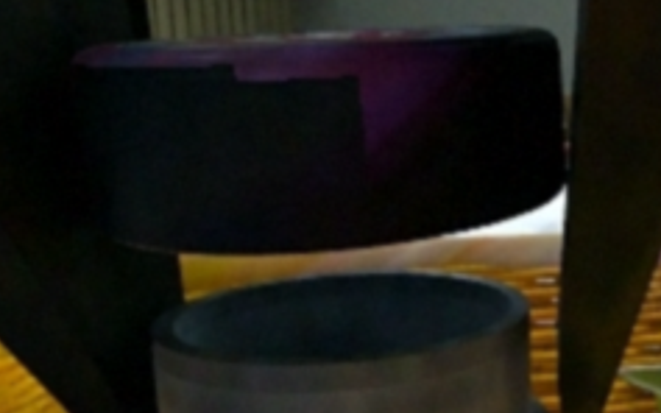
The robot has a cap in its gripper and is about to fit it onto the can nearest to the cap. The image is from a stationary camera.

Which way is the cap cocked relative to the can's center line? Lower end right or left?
right
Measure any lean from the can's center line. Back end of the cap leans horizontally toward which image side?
Left
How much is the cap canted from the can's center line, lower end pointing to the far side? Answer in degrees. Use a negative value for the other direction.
4.7
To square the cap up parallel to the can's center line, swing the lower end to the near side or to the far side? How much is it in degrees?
near side, 4.7°
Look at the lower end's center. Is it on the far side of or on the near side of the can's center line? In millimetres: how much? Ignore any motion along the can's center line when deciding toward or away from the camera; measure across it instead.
far side, 3.2 mm
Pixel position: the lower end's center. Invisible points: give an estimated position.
(347, 194)
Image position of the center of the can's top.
(350, 308)
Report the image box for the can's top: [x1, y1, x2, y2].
[151, 270, 530, 365]
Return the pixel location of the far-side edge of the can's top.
(348, 271)
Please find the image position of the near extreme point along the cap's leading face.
(352, 252)
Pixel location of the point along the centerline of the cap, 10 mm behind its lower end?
(337, 104)
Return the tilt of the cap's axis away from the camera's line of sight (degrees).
78.4°
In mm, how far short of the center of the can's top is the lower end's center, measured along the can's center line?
12.3 mm
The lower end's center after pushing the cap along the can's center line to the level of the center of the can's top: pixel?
(353, 301)
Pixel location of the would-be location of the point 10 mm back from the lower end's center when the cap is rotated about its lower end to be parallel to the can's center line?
(342, 103)
